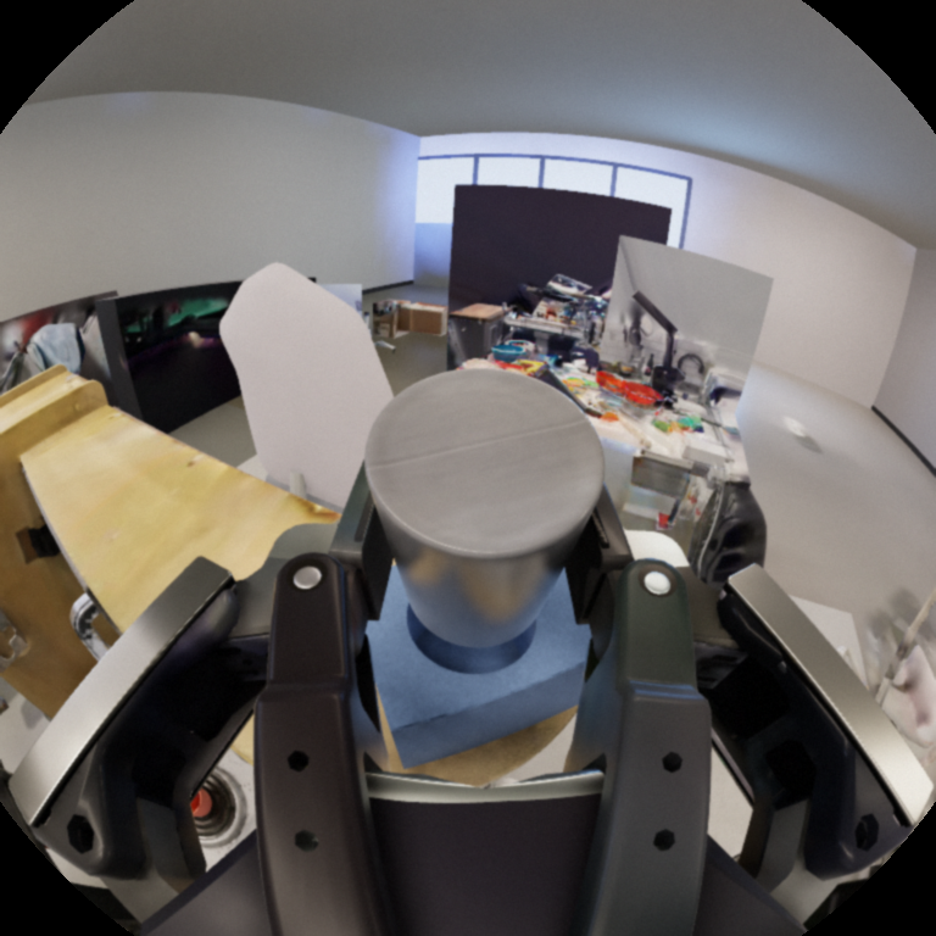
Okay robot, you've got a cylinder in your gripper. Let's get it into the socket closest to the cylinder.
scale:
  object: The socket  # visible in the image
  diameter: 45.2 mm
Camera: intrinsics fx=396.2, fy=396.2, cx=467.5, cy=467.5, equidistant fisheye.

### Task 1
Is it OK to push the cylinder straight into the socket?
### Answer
Not yet. Swing the cylinder's rear end 18 degrees away from the viewer, pivoting on its bottom. Then guide it straight in.
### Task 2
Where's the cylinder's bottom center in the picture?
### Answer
[476, 578]
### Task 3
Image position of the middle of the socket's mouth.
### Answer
[471, 616]
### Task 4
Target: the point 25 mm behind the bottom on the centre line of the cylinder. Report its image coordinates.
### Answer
[480, 542]
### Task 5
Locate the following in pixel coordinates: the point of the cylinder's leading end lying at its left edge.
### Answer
[406, 569]
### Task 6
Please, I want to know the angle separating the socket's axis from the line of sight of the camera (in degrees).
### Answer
35
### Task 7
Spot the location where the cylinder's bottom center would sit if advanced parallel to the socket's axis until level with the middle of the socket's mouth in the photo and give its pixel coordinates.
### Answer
[471, 615]
